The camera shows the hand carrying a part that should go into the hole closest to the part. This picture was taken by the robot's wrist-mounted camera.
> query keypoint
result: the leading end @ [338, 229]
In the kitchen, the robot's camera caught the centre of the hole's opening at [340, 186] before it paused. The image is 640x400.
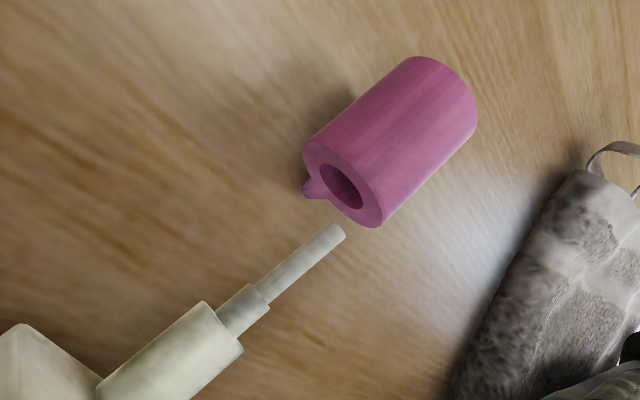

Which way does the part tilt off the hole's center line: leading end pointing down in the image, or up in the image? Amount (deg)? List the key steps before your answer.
Leading end at [338, 229]
30 mm back along its center line: [187, 355]
If it were straight, that would be at [195, 366]
The difference has a component of 13.3 px up in the image
At about 6.87 px/mm, that's 13.3 / 6.87 = 1.9 mm
Its rear end leans asin(1.9 / 30) = 4° that way, so its leading end points down in the image
=> 4 deg down
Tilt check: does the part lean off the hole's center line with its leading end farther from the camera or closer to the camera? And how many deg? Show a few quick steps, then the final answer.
Leading end at [338, 229]
30 mm back along its center line: [187, 355]
If it were straight, that would be at [195, 366]
The difference has a component of 0.6 px farther from the camera
At about 1.01 px/mm, that's 0.6 / 1.01 = 0.6 mm
Its rear end leans asin(0.6 / 30) = 1° that way, so its leading end points closer to the camera
=> 1 deg closer
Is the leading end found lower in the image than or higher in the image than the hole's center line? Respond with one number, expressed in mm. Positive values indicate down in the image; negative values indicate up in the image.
5.0
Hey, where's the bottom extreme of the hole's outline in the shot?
[361, 208]
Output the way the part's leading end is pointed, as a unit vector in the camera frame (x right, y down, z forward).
[0.75, -0.60, 0.29]
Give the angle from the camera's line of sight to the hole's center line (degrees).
69
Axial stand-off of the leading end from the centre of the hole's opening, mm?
5.8 mm
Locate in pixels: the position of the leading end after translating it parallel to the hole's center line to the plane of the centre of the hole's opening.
[361, 206]
